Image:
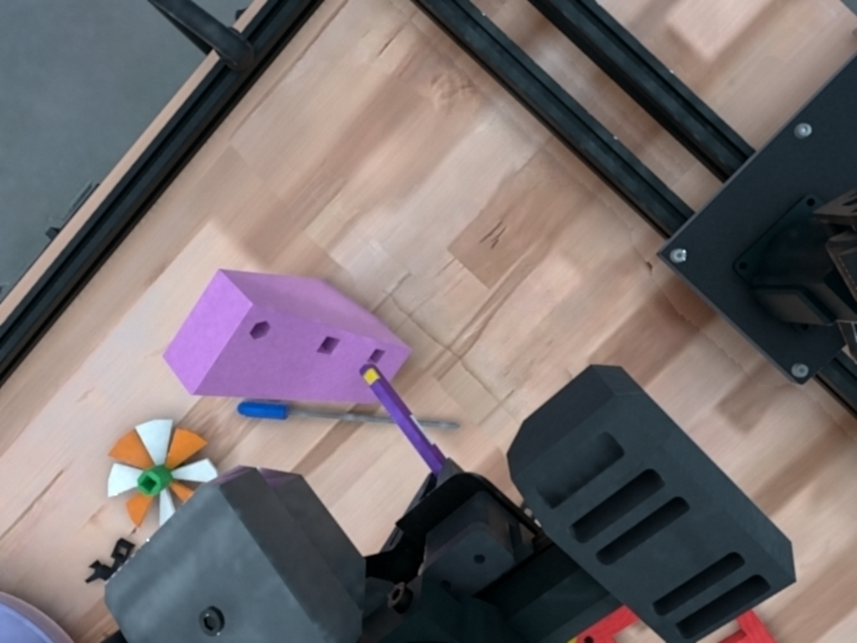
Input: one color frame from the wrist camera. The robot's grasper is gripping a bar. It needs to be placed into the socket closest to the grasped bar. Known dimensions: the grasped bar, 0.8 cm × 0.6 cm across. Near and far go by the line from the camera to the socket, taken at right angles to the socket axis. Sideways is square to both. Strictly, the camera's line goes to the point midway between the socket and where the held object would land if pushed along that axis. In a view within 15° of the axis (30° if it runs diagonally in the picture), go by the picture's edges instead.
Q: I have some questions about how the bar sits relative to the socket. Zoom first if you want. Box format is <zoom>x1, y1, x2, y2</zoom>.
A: <zoom>280, 280, 420, 420</zoom>
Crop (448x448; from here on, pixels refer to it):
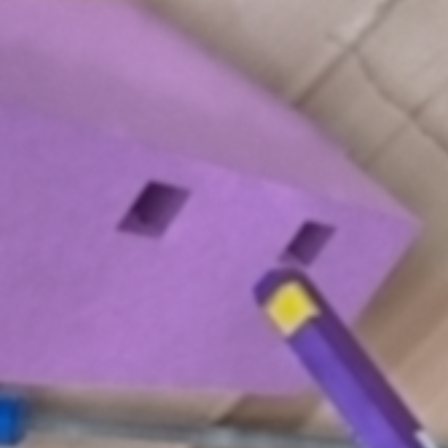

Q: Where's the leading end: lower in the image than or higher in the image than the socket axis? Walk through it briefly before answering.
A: Leading end at (272, 275), socket at (155, 209)
Gap along the axis ≈ 26.7 mm
Pushed straight in, it lands at (168, 178)
Its miss has a component of 32.2 px toward the top of the picture
Scale that way ≈ 6.16 px/mm
Offset = 32.2 / 6.16 = 5.2 mm
So: Higher

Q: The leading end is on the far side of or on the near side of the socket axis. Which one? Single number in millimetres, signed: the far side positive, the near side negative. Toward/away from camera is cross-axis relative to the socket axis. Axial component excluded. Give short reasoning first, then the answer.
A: Leading end at (272, 275), socket at (155, 209)
Gap along the axis ≈ 26.7 mm
Pushed straight in, it lands at (168, 178)
Its miss has a component of 13.1 px to the near side
Scale that way ≈ 3.44 px/mm
Offset = 13.1 / 3.44 = 3.8 mm
So: -3.8

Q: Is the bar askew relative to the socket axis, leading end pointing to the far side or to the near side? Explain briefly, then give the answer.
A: If it were straight, the bar would be seen about 61° from end-on
It's seen about 72° from end-on
Its tail end leans 72 - 61 = 11° to the far side, so its leading end points to the near side
So: Near side

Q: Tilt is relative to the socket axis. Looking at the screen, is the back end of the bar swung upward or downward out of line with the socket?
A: downward

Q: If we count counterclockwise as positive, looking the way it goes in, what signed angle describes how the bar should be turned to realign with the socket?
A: -9°

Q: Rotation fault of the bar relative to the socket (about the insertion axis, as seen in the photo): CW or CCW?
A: CCW
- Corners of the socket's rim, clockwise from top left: (149, 179), (194, 190), (160, 239), (113, 230)
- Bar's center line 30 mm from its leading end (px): (386, 427)
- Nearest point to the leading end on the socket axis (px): (256, 308)
